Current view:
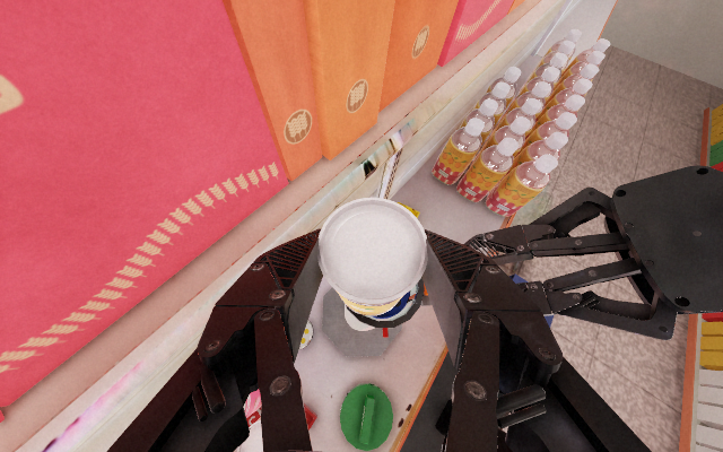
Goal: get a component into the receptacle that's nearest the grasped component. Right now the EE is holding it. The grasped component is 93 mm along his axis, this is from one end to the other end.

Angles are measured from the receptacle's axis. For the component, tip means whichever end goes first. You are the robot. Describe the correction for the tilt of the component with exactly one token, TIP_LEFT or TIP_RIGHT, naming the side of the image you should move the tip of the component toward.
TIP_LEFT
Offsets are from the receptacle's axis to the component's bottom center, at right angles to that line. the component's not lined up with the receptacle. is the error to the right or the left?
to the left
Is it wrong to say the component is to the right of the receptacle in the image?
Yes
